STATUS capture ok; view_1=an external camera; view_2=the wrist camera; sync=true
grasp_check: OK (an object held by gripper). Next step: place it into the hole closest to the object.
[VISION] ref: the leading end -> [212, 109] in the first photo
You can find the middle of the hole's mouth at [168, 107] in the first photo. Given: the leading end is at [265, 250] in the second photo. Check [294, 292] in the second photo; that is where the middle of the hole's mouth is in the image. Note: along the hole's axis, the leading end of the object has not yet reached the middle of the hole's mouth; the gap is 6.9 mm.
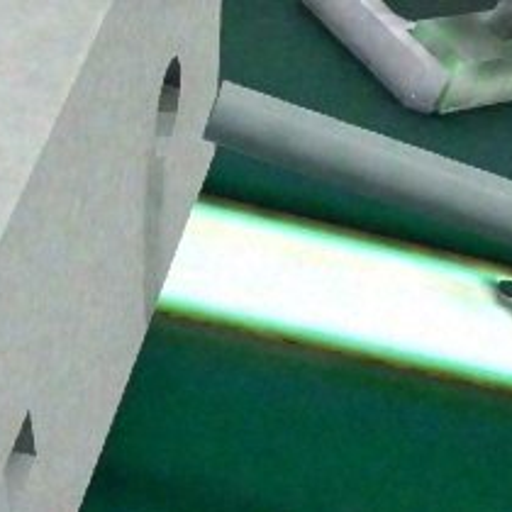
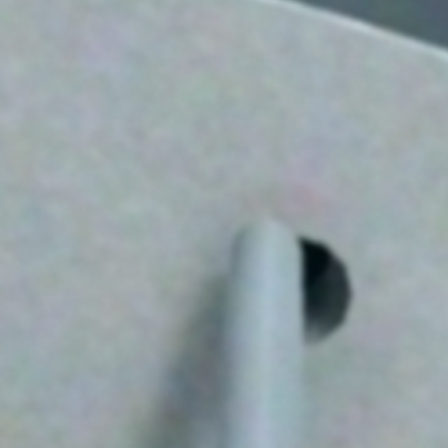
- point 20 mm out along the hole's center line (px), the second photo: [302, 336]
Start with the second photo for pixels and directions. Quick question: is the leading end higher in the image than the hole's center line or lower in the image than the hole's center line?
higher
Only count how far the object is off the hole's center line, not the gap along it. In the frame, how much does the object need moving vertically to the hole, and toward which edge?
6 mm, toward the bottom edge
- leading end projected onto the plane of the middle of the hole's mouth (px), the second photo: [264, 239]
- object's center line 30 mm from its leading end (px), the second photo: [261, 418]
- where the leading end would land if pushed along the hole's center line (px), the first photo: [157, 102]
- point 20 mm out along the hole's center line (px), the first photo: [327, 129]
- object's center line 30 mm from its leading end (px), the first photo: [447, 191]
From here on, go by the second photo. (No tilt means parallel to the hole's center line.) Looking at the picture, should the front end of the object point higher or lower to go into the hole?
lower
